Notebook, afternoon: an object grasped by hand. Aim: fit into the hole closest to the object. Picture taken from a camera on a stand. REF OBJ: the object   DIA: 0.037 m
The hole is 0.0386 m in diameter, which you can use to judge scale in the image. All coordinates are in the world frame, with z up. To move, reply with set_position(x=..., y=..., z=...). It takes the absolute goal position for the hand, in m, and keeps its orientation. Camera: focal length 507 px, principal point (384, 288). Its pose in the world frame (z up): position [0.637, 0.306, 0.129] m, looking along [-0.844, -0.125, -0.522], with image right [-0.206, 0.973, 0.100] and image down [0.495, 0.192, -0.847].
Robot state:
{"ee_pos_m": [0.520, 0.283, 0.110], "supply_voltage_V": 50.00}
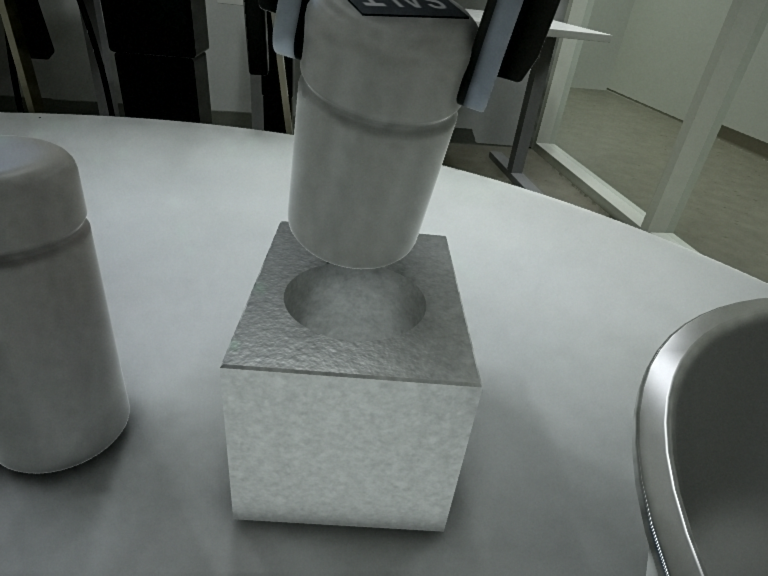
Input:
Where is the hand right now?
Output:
[0.520, 0.283, 0.110]

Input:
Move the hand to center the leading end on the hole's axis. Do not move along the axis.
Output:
set_position(x=0.535, y=0.289, z=0.110)
